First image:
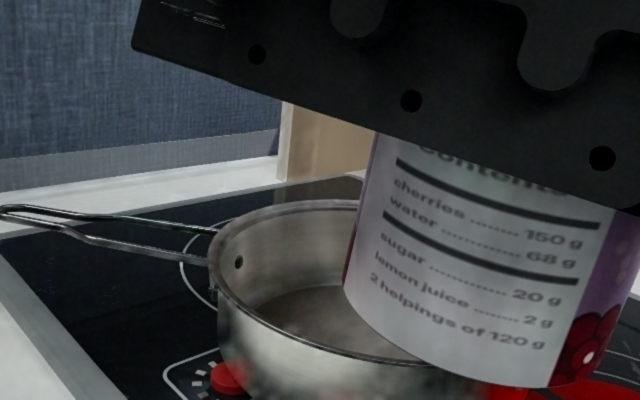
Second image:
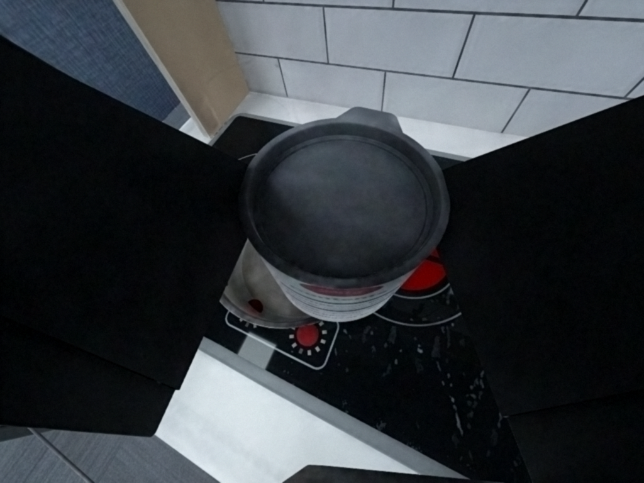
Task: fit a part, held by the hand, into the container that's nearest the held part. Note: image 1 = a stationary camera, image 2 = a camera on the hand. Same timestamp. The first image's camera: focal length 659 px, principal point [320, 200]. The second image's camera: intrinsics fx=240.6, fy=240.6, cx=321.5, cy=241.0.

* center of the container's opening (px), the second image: [289, 235]
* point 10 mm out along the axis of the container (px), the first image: [389, 230]
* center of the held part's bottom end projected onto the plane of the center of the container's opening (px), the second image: [337, 258]
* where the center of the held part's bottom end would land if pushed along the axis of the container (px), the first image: [466, 314]
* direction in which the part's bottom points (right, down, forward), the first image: [-0.19, 0.91, 0.37]
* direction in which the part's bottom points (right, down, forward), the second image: [0.03, 0.45, 0.89]
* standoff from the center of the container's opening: 3 mm
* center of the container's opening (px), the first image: [384, 262]
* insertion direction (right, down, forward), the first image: [-0.11, 0.93, 0.34]
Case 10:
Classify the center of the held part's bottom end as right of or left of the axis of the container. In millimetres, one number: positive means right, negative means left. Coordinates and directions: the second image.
+20
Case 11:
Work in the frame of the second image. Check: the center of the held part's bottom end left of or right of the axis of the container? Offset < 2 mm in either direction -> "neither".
right
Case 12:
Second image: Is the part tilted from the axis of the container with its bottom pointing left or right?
left
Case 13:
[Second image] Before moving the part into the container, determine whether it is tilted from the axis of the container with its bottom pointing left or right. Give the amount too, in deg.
4.6° left
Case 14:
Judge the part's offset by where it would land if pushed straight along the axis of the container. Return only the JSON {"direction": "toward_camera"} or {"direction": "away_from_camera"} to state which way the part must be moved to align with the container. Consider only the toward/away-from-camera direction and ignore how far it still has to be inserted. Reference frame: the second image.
{"direction": "away_from_camera"}
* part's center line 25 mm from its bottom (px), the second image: [339, 233]
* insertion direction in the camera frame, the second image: [0.12, 0.45, 0.89]
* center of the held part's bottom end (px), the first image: [468, 304]
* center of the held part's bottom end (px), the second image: [337, 256]
